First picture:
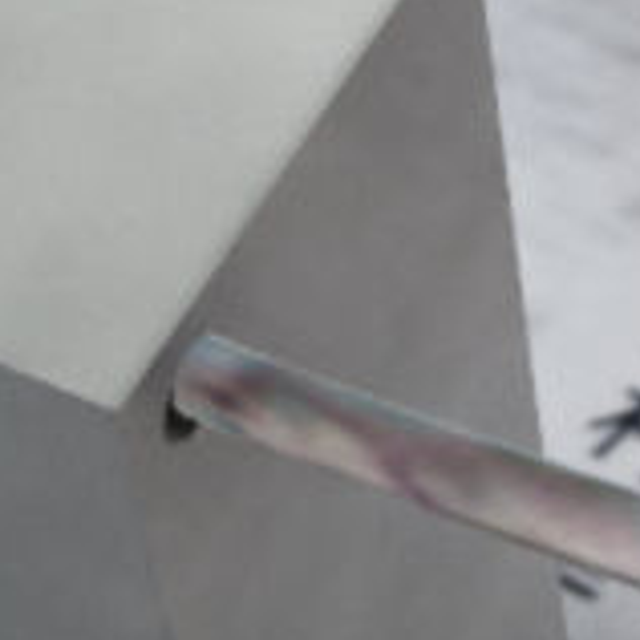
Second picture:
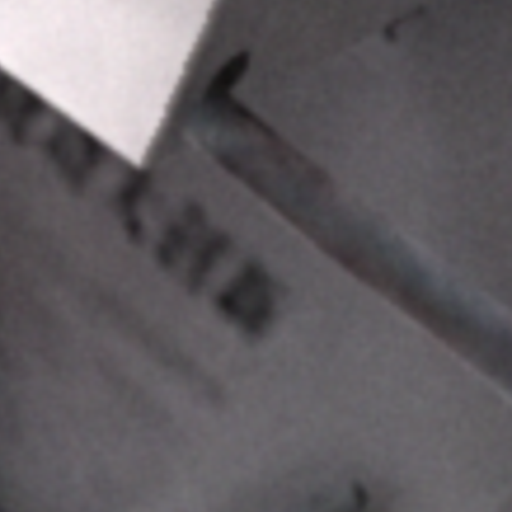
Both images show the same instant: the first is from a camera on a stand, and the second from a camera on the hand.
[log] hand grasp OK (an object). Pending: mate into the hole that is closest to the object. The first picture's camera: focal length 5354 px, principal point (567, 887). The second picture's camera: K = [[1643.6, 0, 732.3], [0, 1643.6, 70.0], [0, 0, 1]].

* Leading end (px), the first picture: (194, 374)
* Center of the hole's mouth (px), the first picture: (190, 397)
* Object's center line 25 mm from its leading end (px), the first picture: (583, 517)
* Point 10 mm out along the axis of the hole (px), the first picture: (342, 459)
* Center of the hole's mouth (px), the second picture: (226, 79)
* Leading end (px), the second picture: (205, 114)
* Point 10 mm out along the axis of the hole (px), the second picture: (325, 152)
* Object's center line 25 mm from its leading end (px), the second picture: (454, 309)
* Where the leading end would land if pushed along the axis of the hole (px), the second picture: (192, 104)
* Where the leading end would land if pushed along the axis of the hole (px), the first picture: (174, 366)

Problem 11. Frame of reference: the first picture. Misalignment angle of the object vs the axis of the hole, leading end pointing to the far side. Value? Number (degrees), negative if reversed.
3

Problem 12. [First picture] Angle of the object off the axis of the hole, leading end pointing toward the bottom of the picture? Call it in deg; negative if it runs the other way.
2

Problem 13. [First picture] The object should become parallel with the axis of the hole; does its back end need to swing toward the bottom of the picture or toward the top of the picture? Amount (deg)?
Down, 2°

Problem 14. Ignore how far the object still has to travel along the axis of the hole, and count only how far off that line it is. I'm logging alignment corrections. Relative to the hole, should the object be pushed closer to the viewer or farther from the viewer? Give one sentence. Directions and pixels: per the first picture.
It should be pushed farther from the viewer.

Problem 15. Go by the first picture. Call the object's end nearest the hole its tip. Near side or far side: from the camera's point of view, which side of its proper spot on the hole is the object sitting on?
Near side

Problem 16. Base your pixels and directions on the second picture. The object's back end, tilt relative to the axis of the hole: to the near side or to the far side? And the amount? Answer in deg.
Near side, 3°
